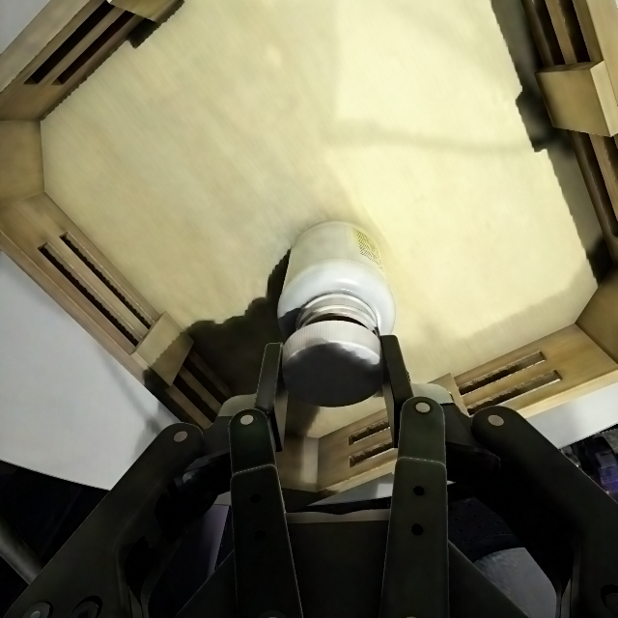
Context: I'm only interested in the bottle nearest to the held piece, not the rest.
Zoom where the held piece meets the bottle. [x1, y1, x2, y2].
[210, 260, 400, 450]
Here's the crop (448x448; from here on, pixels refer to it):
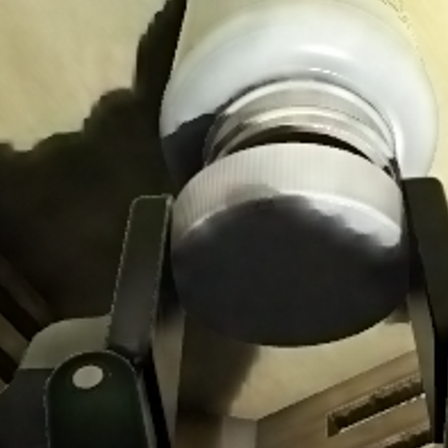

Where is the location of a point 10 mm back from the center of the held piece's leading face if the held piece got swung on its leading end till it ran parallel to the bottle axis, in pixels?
(289, 262)

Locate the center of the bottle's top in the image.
(300, 209)

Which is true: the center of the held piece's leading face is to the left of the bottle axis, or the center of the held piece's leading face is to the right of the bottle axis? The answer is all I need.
left

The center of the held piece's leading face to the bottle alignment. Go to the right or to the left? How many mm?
2 mm right

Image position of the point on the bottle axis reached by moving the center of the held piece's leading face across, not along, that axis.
(301, 235)

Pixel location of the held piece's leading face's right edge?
(408, 222)

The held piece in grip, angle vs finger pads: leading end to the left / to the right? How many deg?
0 degrees

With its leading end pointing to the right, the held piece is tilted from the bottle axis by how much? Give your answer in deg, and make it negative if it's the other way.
-2

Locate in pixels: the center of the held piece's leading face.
(289, 226)

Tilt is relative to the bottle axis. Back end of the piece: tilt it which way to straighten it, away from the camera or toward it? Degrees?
Toward the camera, 15°

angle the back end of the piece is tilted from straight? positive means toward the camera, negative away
-15°

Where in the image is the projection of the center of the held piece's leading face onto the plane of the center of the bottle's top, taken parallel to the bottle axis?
(288, 200)

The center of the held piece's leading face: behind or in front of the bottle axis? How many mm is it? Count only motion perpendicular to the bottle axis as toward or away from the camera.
2 mm in front

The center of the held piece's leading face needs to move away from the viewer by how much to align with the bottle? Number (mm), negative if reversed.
2

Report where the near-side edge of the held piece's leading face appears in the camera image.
(287, 142)

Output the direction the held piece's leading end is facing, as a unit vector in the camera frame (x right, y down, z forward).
[0.00, -0.68, 0.73]

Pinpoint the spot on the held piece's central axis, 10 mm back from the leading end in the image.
(291, 273)
